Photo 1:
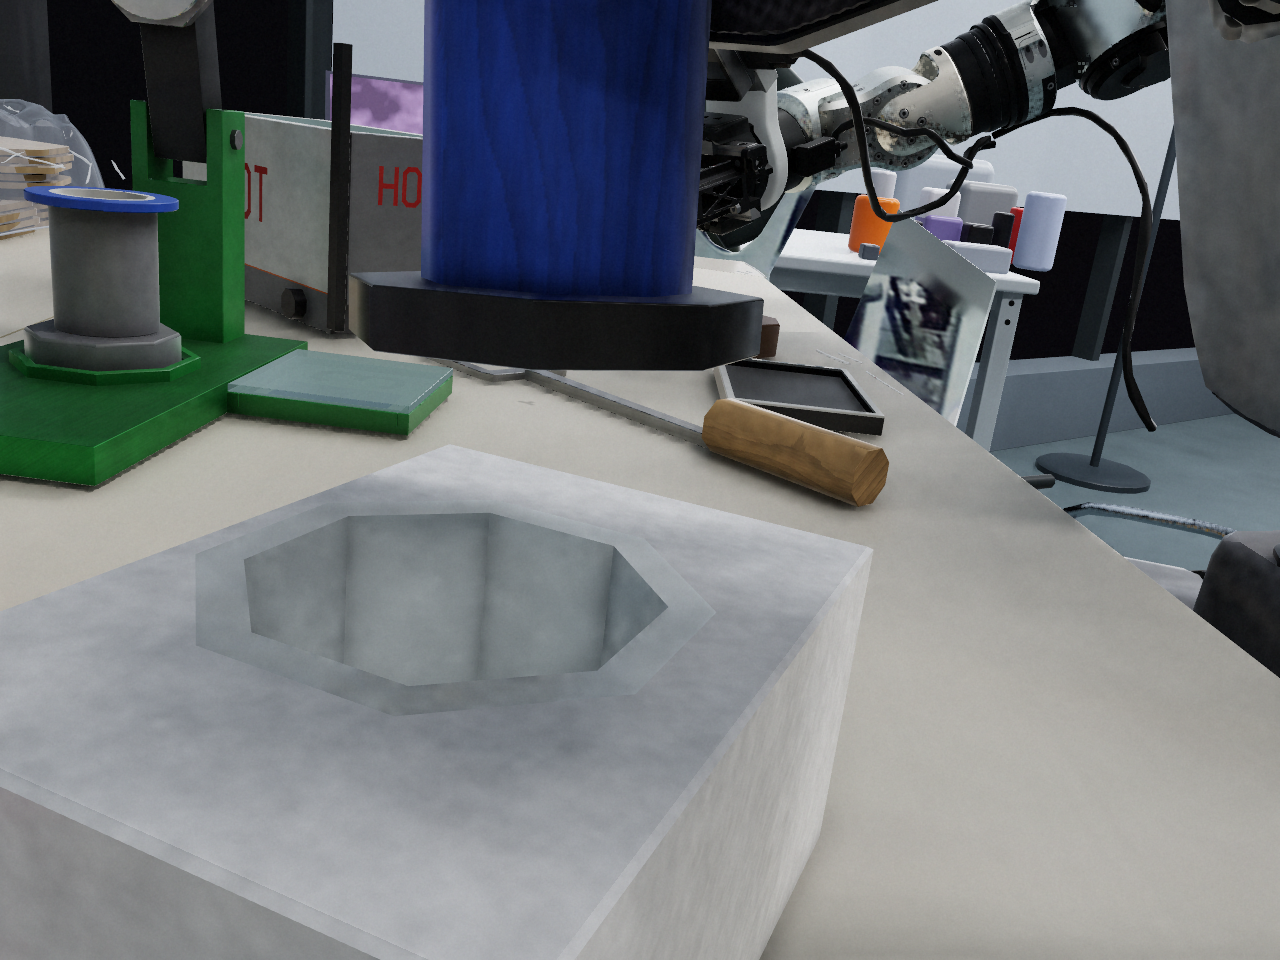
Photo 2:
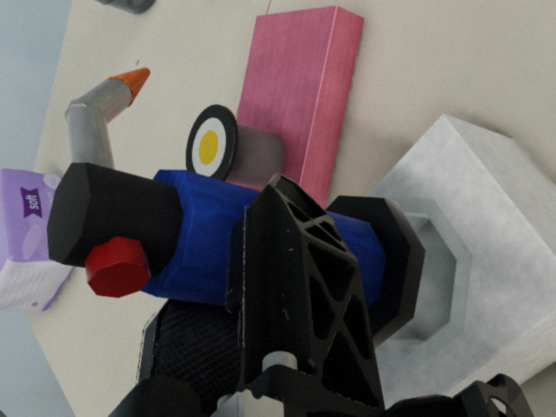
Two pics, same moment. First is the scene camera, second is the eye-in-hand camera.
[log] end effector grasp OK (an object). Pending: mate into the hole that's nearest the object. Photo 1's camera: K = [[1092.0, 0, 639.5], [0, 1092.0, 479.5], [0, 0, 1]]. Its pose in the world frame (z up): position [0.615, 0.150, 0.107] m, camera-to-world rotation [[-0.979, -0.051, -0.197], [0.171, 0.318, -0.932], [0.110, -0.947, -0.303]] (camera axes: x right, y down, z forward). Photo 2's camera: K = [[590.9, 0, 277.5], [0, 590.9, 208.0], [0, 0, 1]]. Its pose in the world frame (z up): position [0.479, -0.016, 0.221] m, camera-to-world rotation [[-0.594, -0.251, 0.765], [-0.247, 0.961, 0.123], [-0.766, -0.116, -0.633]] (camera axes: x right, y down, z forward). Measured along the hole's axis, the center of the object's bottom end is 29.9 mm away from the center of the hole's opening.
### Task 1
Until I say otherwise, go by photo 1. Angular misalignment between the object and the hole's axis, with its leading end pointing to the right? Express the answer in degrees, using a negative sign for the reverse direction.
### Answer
+3
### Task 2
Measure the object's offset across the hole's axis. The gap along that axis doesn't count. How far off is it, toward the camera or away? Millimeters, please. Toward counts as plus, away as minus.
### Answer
-5.3 mm
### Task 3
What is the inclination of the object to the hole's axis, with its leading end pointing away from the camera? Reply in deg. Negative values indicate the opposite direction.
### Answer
-5
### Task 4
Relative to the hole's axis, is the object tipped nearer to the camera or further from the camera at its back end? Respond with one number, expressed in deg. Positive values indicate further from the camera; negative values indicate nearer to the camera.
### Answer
+5
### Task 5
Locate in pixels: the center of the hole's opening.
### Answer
[456, 583]
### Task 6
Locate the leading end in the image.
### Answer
[554, 343]
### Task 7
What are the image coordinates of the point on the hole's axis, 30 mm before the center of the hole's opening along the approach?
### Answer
[472, 344]
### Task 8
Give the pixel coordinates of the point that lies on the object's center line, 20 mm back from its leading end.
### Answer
[560, 172]
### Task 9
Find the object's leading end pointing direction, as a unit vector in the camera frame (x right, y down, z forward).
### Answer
[-0.06, 0.97, 0.23]
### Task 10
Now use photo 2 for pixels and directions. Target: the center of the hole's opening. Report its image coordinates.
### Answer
[394, 279]
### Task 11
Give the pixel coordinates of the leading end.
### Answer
[361, 272]
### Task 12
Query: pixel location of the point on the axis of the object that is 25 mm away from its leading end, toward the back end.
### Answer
[302, 260]
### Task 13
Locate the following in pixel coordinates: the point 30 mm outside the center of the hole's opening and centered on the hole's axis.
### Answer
[336, 275]
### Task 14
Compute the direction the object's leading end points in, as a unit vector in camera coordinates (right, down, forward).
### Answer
[0.76, 0.21, 0.61]
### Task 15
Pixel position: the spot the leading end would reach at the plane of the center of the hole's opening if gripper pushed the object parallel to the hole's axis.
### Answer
[419, 276]
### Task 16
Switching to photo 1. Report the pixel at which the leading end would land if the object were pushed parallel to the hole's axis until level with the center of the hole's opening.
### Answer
[534, 571]
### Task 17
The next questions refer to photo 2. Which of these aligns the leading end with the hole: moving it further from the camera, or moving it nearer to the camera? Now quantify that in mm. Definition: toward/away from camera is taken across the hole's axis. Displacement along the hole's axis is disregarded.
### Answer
10.9 mm further
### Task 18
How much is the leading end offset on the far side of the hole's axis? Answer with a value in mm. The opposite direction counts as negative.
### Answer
-10.9
